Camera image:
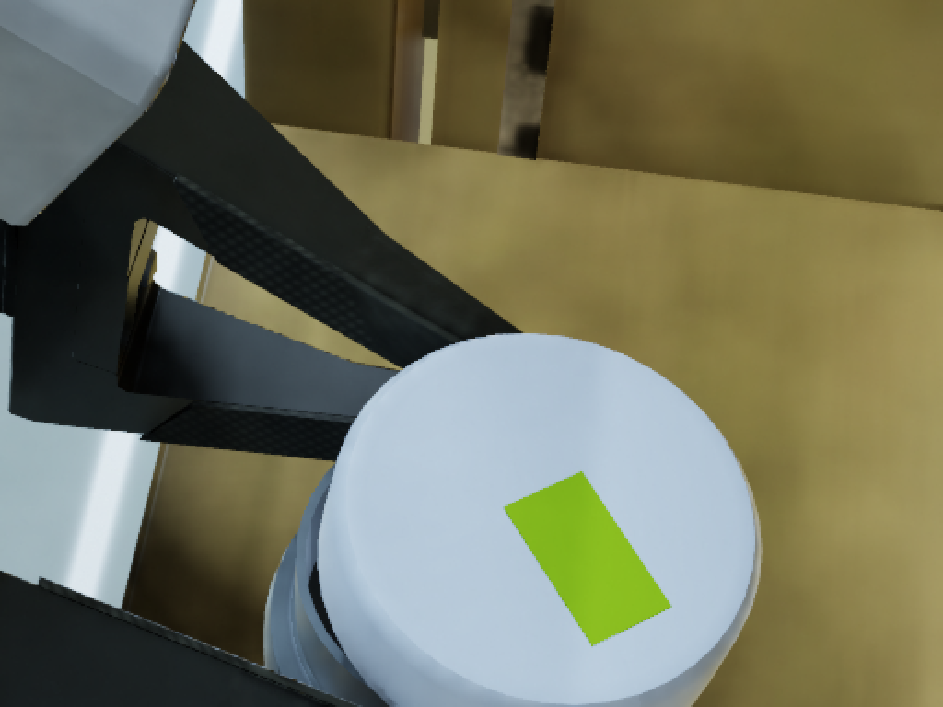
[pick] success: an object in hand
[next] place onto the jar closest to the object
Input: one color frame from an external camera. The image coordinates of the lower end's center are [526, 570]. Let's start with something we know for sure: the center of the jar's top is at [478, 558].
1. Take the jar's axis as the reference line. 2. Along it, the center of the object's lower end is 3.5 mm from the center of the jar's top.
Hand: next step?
Tilt the object's top 7° left and 3° farther from the camera, pivoting on its lower end. Move the object 5.5 mm left and 2.9 mm farther from the camera. Then guide it straight on.

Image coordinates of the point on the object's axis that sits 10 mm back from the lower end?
[545, 528]

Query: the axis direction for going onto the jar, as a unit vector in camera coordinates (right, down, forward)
[-0.06, 0.59, 0.81]

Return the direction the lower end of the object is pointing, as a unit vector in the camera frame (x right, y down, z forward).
[-0.17, 0.52, 0.83]

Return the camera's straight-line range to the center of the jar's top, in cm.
27.1 cm

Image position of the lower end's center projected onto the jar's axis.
[480, 541]

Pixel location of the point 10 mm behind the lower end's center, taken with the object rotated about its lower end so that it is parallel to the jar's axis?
[534, 521]

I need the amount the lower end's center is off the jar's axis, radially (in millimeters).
6.2 mm
